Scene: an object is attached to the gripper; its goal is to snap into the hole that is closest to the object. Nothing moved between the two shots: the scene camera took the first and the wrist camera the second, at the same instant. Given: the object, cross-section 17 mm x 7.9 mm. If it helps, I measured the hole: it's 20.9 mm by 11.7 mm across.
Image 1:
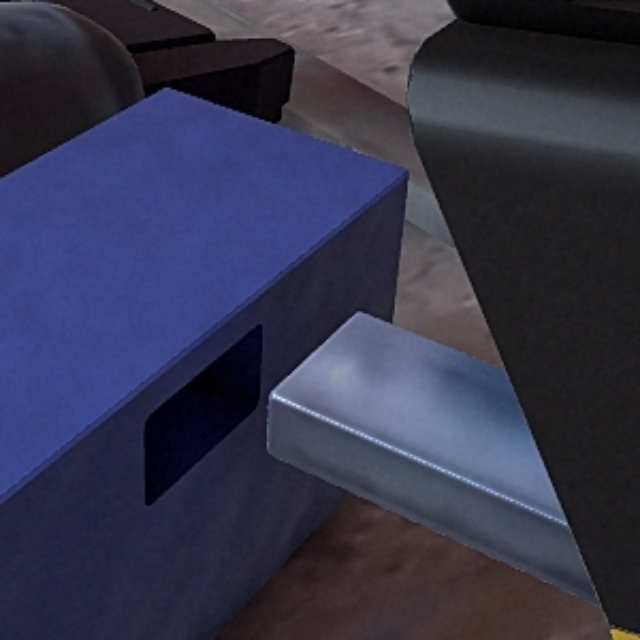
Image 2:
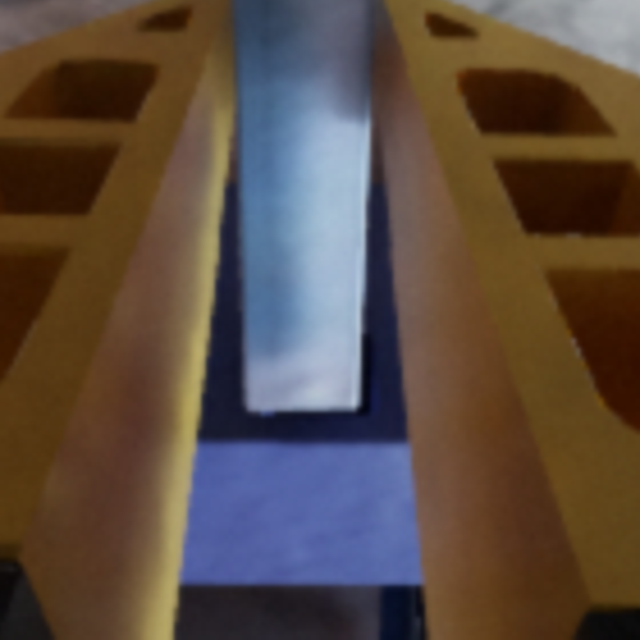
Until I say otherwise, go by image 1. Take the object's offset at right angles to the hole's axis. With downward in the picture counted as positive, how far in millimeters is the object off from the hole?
-7 mm
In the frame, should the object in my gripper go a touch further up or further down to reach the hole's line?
down
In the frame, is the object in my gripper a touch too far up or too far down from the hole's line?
up
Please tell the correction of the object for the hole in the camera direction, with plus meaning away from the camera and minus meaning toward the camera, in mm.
+4 mm
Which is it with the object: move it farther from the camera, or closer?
Move it farther from the camera, 4 mm.
